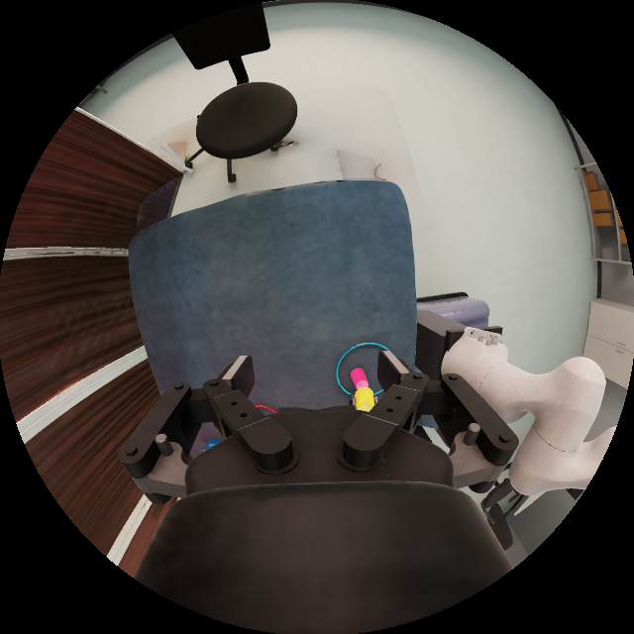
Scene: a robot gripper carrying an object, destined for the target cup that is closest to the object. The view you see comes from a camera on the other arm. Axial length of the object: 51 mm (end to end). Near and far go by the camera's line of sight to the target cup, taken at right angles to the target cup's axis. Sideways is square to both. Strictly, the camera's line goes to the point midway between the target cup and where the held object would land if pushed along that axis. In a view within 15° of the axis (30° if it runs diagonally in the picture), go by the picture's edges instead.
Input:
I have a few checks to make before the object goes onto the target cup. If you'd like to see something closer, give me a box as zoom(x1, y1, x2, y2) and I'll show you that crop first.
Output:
zoom(300, 330, 400, 430)
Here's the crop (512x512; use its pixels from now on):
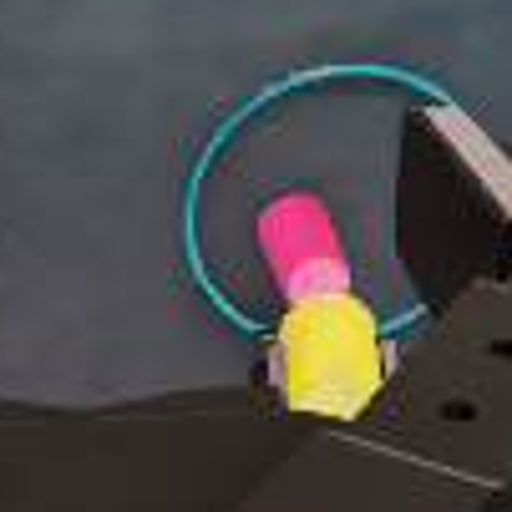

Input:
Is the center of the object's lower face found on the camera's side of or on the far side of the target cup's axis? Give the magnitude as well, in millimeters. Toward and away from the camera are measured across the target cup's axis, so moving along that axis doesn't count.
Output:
Hard to tell from this view: somewhere between 4.0 mm to the camera's side and 7.0 mm to the far side. I'd look again from closer, or from another side.

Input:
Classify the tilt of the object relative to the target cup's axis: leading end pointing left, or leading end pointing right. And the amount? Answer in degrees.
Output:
right, 8°

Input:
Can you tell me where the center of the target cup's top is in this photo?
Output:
(317, 286)

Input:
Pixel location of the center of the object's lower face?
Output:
(327, 333)

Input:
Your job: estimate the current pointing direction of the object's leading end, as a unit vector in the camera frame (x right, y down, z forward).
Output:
[0.13, -0.22, 0.97]

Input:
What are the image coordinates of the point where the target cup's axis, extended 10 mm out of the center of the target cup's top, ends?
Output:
(322, 298)

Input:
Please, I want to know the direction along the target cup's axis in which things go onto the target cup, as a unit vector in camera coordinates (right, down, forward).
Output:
[-0.02, -0.21, 0.98]

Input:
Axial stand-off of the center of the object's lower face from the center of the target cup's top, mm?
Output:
Unclear at this size: roughly 0 to 41 mm. A closer look would help.

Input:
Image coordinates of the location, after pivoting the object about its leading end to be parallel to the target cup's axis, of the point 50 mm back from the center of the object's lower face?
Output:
(356, 406)

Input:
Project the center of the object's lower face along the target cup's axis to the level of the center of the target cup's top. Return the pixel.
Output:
(311, 291)

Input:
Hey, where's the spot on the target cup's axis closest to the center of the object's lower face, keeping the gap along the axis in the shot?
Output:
(334, 327)
